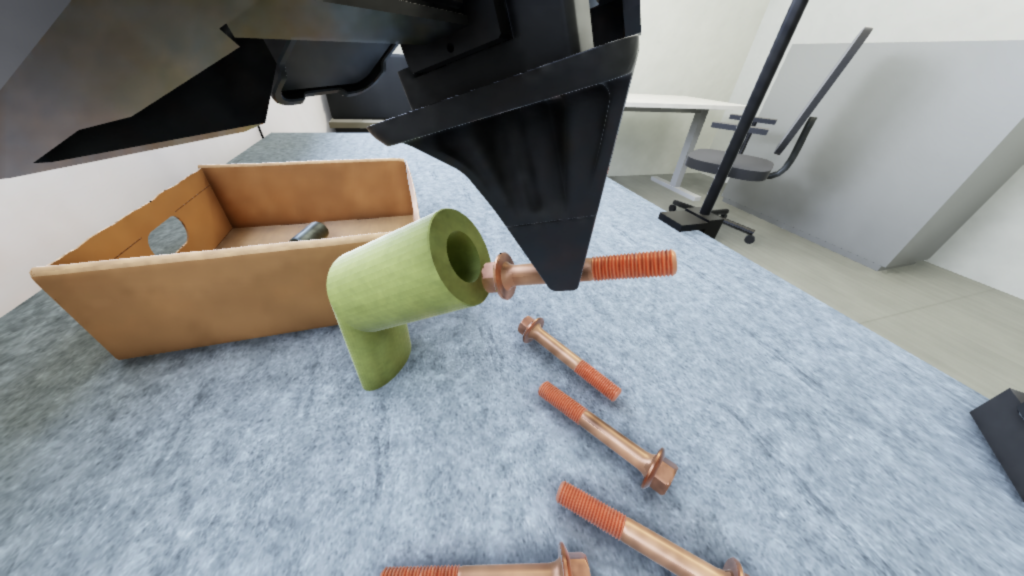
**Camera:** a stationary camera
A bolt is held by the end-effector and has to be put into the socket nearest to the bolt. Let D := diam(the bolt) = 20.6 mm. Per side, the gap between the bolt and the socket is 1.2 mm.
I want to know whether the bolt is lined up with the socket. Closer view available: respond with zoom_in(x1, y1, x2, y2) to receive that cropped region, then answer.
zoom_in(370, 100, 650, 380)
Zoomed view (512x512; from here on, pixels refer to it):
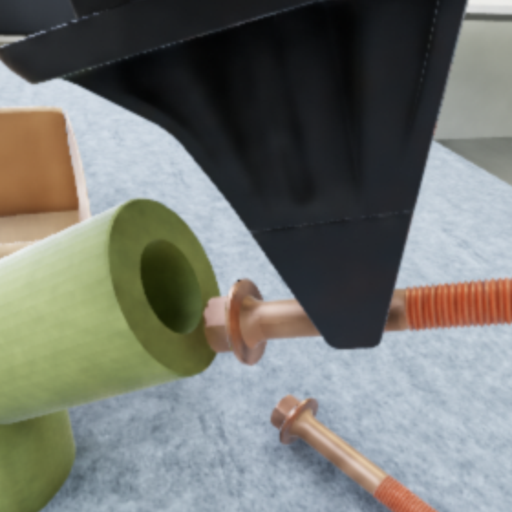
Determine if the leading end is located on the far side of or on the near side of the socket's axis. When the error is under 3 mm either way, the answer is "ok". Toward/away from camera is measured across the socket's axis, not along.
Far side
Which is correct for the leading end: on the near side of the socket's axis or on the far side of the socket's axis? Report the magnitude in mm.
Far side, 6.4 mm
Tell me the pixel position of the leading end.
[216, 324]
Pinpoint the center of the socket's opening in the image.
[173, 286]
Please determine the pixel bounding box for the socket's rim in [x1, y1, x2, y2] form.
[140, 238, 202, 333]
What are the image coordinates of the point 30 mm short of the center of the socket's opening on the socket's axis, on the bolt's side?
[286, 246]
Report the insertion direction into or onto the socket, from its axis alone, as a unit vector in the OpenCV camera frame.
[-0.86, 0.24, 0.45]
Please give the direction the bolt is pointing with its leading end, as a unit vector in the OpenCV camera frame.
[-0.91, 0.06, 0.42]
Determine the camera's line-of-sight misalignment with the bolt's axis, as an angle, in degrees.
61°
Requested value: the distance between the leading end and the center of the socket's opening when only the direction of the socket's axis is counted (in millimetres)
4.1 mm
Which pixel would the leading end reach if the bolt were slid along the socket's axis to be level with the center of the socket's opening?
[202, 328]
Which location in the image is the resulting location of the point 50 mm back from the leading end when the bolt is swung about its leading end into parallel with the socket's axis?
[420, 263]
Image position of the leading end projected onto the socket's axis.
[187, 281]
